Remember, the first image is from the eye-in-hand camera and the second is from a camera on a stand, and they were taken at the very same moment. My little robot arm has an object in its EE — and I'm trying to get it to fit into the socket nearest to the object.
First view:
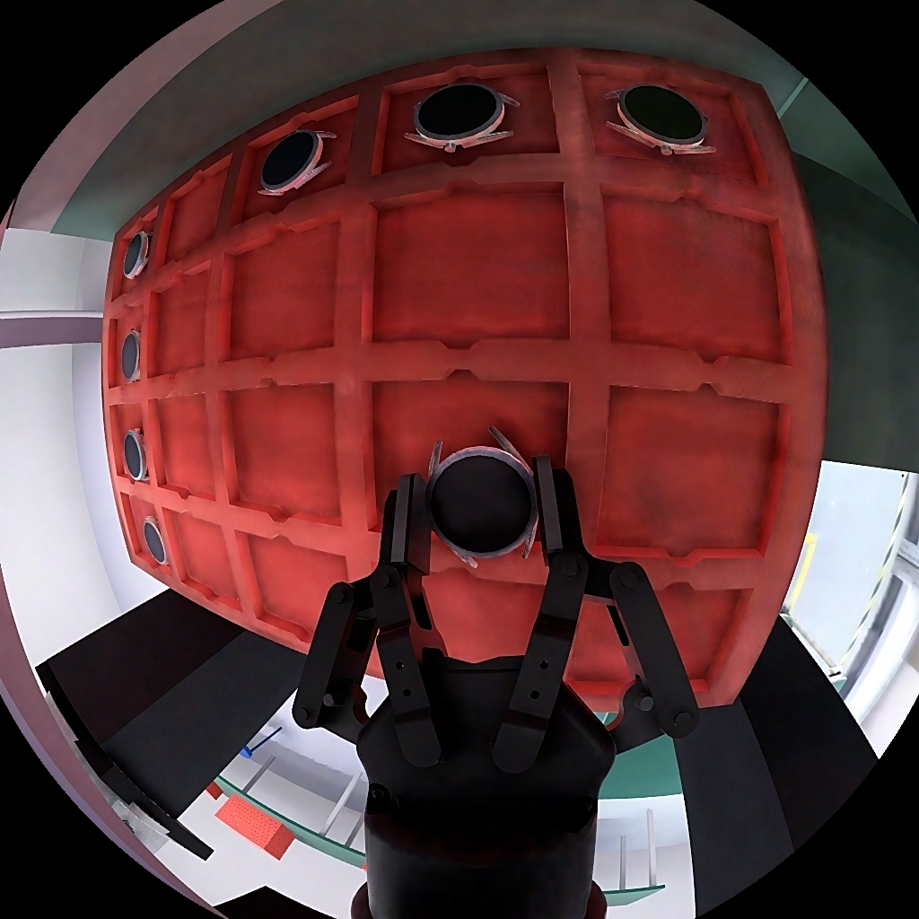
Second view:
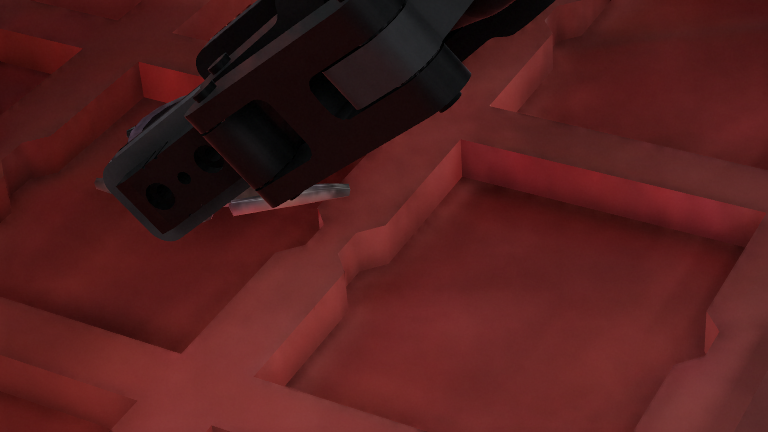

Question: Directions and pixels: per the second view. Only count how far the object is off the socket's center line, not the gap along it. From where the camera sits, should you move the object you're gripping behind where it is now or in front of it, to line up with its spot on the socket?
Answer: In front

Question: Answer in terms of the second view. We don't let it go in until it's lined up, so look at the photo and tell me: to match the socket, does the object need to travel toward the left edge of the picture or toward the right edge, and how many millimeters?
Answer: Toward the left edge, 18.1 mm

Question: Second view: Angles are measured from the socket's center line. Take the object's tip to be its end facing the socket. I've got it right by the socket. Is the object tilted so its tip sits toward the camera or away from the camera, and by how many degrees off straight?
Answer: Tip toward the camera, 4°
